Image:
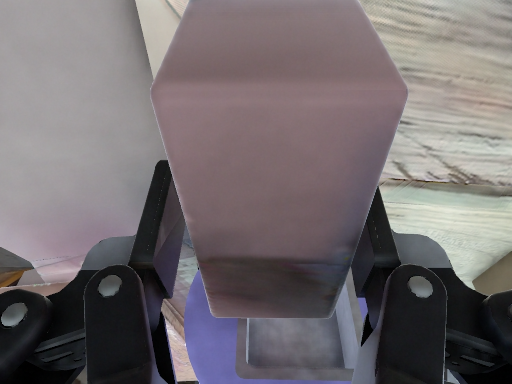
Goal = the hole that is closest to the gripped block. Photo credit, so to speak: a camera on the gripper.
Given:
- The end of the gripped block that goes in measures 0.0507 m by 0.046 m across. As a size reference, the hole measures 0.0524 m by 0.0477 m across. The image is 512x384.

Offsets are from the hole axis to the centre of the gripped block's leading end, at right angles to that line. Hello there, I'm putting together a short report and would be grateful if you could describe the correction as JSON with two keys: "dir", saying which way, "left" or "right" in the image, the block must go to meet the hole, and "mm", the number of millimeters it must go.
{"dir": "right", "mm": 14.9}

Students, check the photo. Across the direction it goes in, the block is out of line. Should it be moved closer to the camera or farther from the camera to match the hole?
Closer

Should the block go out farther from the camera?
No
